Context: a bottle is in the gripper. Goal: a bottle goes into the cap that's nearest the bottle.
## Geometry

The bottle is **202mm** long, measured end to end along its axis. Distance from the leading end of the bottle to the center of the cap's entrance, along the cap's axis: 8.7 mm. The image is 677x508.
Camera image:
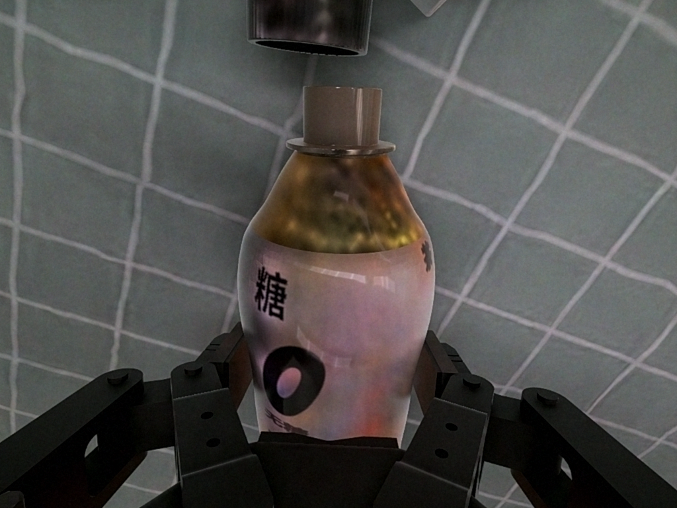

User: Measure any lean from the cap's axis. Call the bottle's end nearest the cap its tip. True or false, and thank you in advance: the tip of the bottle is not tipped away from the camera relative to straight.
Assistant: False
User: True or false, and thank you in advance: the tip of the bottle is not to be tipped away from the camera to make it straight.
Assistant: True
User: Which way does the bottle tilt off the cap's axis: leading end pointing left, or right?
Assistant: Left
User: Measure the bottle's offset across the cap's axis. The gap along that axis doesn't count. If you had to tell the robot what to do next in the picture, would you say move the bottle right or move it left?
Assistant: I'd say move it left.
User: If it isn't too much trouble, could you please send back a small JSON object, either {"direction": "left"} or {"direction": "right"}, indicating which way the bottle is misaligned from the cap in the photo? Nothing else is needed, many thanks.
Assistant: {"direction": "right"}
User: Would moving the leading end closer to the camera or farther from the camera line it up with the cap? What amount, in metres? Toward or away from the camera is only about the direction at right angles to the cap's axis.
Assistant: Unclear from this view: probably between 0.0070 m closer and 0.0040 m farther. A closer look or another angle would help.
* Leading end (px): (342, 87)
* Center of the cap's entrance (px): (307, 48)
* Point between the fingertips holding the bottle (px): (334, 348)
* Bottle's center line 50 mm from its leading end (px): (338, 252)
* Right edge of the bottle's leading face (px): (381, 88)
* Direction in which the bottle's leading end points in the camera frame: [0.03, -0.92, -0.39]
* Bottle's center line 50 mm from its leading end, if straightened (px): (329, 250)
